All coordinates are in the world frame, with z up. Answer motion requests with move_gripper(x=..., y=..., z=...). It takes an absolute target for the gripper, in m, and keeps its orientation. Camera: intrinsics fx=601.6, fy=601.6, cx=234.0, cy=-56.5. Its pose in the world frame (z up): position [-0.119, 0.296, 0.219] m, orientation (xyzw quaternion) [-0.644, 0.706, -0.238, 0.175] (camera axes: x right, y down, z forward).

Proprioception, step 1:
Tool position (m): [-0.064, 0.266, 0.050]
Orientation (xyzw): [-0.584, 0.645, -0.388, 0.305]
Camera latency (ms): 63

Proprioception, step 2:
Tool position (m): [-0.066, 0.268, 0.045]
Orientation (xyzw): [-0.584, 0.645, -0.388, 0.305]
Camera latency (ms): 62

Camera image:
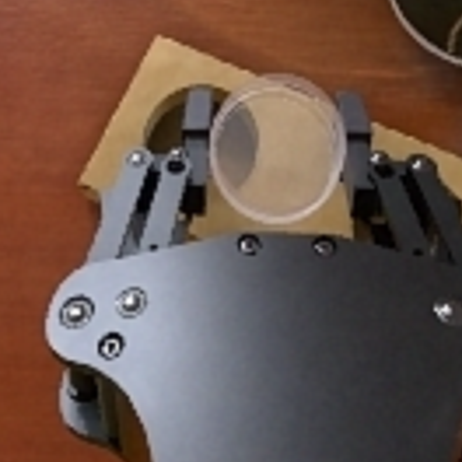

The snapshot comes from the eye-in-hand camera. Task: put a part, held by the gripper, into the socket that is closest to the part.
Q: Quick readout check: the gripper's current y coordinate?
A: 0.268

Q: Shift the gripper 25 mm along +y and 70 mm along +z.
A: move_gripper(x=-0.066, y=0.293, z=0.115)

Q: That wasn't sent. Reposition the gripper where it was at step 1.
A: move_gripper(x=-0.064, y=0.266, z=0.050)
